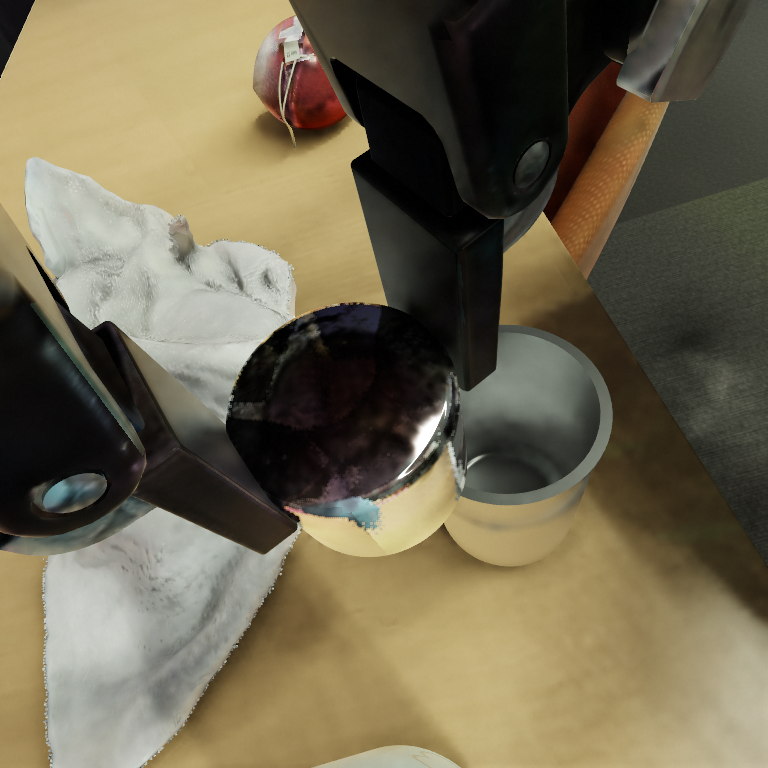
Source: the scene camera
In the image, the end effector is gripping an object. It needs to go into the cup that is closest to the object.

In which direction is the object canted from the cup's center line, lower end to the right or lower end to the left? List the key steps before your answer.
Lower end at (374, 462)
30 mm back along its center line: (338, 392)
If it were straight, that would be at (332, 385)
The difference has a component of 5.3 px to the right
At about 6.36 px/mm, that's 5.3 / 6.36 = 0.8 mm
Its rear end leans asin(0.8 / 30) = 2° that way, so its lower end points to the left
Answer: Left
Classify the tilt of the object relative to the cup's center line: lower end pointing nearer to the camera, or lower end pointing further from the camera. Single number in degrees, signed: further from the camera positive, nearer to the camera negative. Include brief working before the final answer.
Lower end at (374, 462)
30 mm back along its center line: (338, 392)
If it were straight, that would be at (332, 385)
The difference has a component of 7.6 px nearer to the camera
At about 5.37 px/mm, that's 7.6 / 5.37 = 1.4 mm
Its rear end leans asin(1.4 / 30) = 3° that way, so its lower end points further from the camera
Answer: 3
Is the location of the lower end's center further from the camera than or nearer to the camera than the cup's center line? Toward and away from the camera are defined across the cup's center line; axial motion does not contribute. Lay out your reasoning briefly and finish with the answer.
Lower end at (374, 462), cup at (501, 406)
Gap along the axis ≈ 35.2 mm
Pushed straight in, it lands at (403, 516)
Its miss has a component of 87.8 px nearer to the camera
Scale that way ≈ 3.41 px/mm
Offset = 87.8 / 3.41 = 25.7 mm
Answer: Nearer
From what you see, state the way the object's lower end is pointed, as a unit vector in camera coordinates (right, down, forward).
[0.17, 0.49, 0.85]
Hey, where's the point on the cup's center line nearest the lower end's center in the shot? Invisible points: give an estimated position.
(500, 330)
